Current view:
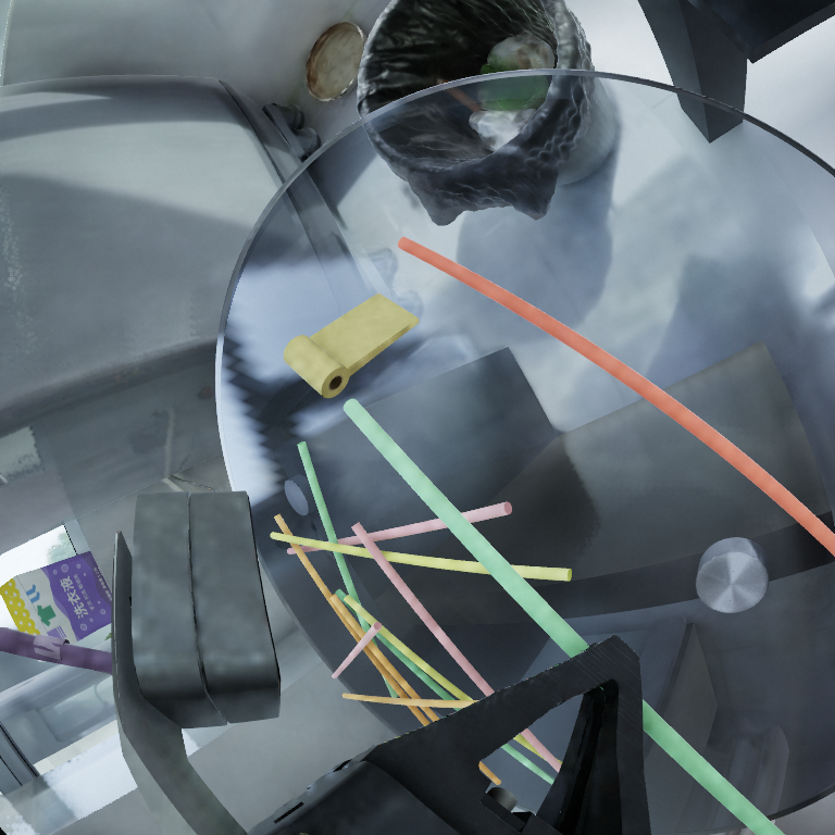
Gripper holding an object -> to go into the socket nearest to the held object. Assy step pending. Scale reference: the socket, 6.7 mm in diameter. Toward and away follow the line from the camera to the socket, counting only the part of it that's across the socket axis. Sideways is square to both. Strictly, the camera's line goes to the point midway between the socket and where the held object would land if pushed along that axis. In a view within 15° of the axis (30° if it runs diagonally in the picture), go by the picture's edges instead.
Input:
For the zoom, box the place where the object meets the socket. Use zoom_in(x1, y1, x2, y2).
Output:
zoom_in(300, 310, 450, 460)
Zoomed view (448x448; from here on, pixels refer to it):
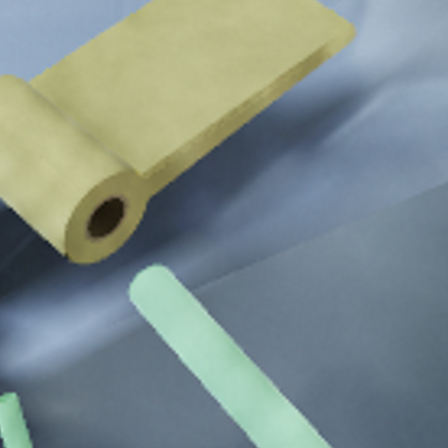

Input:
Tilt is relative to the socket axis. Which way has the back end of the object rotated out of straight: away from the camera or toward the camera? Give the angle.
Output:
Toward the camera, 6°

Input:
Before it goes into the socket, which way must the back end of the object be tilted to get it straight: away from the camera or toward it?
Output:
The back end must be tilted 6° away from the camera.

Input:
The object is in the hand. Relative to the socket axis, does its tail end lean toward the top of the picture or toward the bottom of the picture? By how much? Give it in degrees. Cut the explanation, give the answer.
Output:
down, 6°

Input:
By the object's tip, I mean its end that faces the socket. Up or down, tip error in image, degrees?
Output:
Up 6°

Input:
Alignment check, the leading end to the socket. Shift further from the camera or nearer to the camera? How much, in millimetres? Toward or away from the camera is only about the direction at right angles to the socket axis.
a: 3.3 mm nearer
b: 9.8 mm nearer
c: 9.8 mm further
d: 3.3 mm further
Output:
c

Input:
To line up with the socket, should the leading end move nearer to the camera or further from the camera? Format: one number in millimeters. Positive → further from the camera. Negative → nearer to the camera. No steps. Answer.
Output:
+9.8
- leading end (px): [149, 284]
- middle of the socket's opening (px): [106, 218]
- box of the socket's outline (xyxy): [87, 198, 124, 238]
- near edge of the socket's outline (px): [96, 209]
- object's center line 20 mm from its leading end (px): [241, 388]
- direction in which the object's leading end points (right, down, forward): [-0.62, -0.61, 0.49]
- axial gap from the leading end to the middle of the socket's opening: 17.9 mm
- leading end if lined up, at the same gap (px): [192, 291]
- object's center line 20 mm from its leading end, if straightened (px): [260, 380]
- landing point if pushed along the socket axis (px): [61, 207]
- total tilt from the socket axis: 9°
